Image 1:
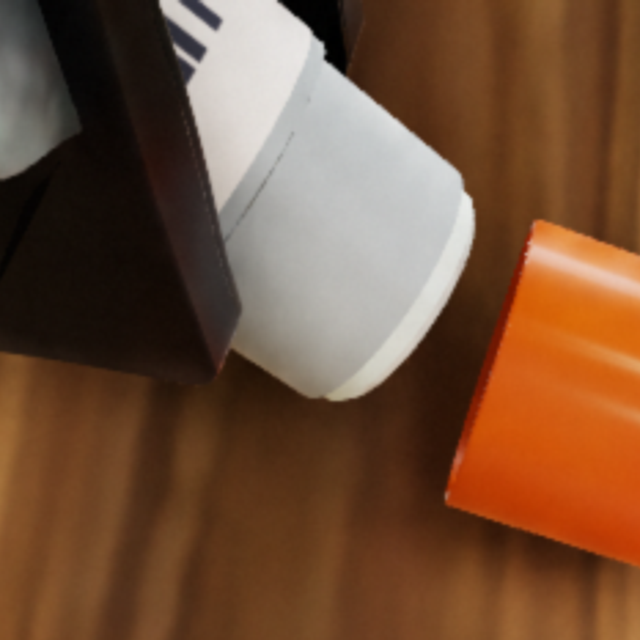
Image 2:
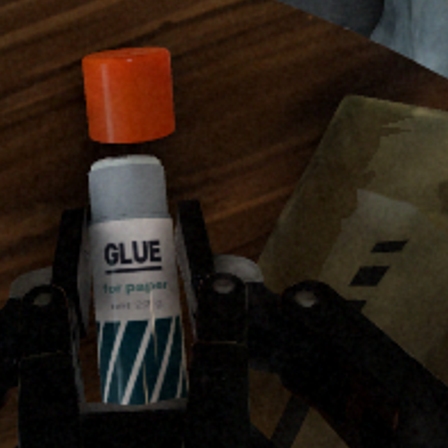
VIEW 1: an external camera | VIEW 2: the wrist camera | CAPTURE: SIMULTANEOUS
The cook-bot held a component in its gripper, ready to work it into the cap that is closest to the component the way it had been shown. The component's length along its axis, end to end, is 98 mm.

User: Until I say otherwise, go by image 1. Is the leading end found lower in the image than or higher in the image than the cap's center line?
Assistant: higher
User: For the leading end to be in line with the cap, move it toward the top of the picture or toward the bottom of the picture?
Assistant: down
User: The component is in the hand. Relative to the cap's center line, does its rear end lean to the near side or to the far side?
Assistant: near side
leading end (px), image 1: (403, 303)
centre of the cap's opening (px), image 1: (488, 365)
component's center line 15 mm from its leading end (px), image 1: (267, 203)
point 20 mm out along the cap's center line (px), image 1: (280, 294)
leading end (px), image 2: (125, 161)
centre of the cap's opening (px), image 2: (132, 132)
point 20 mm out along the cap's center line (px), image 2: (137, 191)
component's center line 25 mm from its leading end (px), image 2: (132, 238)
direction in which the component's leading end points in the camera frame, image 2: [-0.08, -0.99, 0.15]
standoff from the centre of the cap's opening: 9.2 mm
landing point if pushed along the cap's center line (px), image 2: (122, 133)
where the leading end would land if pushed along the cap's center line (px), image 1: (497, 335)
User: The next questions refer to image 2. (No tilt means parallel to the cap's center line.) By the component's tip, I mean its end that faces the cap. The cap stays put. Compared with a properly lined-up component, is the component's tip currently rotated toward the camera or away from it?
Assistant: The tip is rotated 26° away from the camera.
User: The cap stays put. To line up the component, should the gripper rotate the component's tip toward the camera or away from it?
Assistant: Rotate the tip 26° toward the camera.
